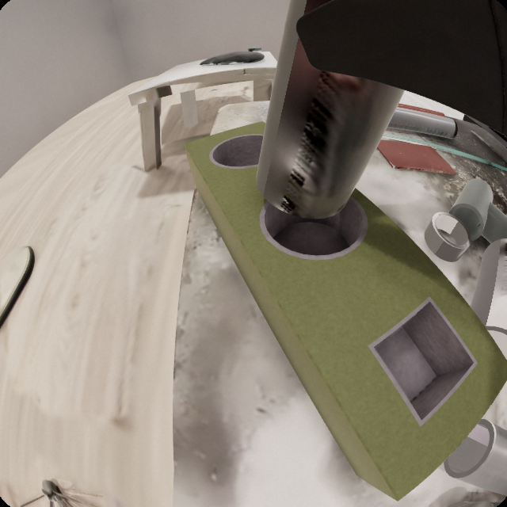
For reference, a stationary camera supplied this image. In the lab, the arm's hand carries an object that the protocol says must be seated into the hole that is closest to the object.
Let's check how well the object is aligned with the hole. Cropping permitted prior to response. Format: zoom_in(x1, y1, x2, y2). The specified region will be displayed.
zoom_in(160, 40, 430, 310)
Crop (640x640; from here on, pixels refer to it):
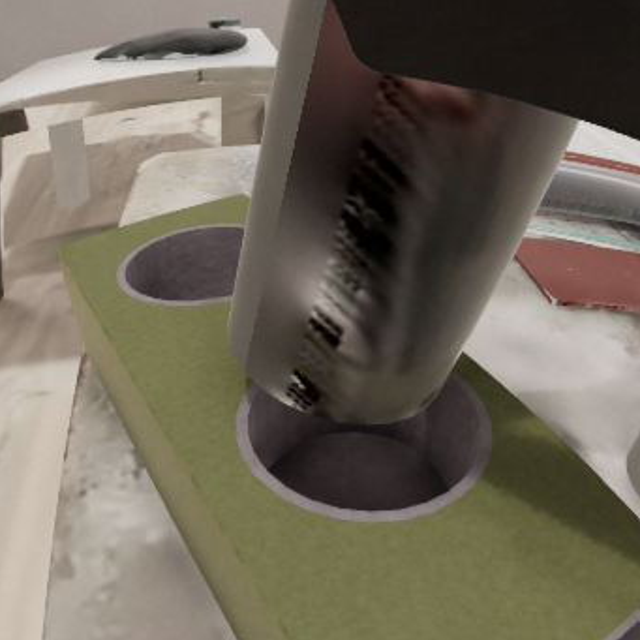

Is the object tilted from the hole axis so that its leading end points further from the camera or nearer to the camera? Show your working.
If it were straight, the object would be seen about 54° from end-on
It's seen about 52° from end-on
Its tail end leans 54 - 52 = 2° nearer to the camera, so its leading end points further from the camera
Answer: Further

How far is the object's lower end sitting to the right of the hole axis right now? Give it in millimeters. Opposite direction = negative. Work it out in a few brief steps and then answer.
Leading end at (339, 342), hole at (366, 417)
Gap along the axis ≈ 7.7 mm
Pushed straight in, it lands at (337, 381)
Its miss has a component of 32.8 px to the left
Scale that way ≈ 6.45 px/mm
Offset = 32.8 / 6.45 = 5.1 mm
Answer: -5.1

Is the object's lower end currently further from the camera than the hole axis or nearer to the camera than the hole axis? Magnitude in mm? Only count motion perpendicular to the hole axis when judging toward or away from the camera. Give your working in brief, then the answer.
Leading end at (339, 342), hole at (366, 417)
Gap along the axis ≈ 7.7 mm
Pushed straight in, it lands at (337, 381)
Its miss has a component of 33.3 px further from the camera
Scale that way ≈ 4.25 px/mm
Offset = 33.3 / 4.25 = 7.8 mm
Answer: Further, 7.8 mm

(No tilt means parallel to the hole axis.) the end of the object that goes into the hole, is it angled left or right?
left

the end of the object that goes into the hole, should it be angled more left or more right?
right

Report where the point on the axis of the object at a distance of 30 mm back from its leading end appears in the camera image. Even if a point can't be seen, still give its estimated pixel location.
(402, 163)

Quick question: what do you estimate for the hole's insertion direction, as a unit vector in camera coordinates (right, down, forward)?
[0.09, 0.61, 0.79]

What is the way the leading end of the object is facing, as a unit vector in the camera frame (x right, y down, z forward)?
[-0.13, 0.53, 0.84]
